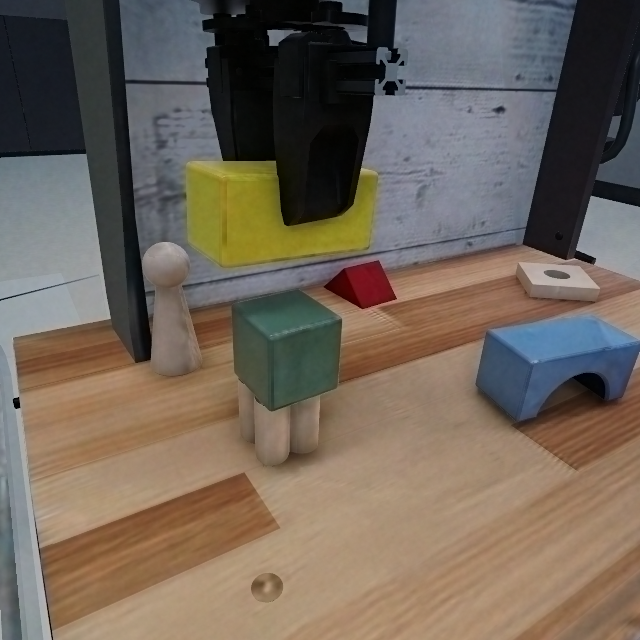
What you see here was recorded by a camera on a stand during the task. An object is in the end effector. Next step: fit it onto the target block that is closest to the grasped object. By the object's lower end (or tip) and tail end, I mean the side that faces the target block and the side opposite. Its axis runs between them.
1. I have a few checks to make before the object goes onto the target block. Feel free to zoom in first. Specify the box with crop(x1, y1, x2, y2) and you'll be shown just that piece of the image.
crop(150, 170, 410, 430)
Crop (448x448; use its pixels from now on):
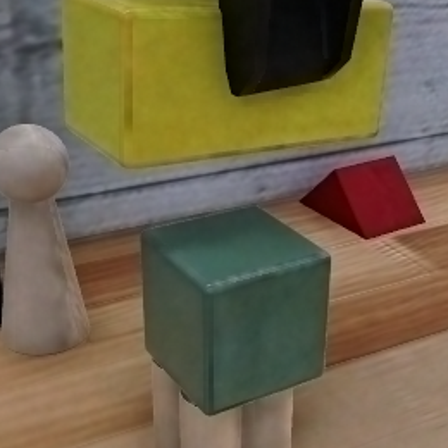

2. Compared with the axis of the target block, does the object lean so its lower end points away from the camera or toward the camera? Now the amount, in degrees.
2 degrees toward

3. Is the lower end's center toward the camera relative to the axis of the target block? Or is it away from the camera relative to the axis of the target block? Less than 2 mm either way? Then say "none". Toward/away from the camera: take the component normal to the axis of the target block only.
away

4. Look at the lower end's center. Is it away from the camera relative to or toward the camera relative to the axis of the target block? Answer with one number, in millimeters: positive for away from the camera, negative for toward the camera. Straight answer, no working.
19.9

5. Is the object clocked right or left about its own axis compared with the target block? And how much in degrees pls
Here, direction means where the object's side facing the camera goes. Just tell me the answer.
1 degree right

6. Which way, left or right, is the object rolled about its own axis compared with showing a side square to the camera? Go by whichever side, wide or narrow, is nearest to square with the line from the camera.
right
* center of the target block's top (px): (233, 240)
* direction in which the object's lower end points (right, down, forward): [-0.08, 0.91, 0.41]
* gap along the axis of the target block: 14.9 mm
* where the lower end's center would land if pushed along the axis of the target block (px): (227, 200)
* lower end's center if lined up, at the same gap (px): (234, 169)
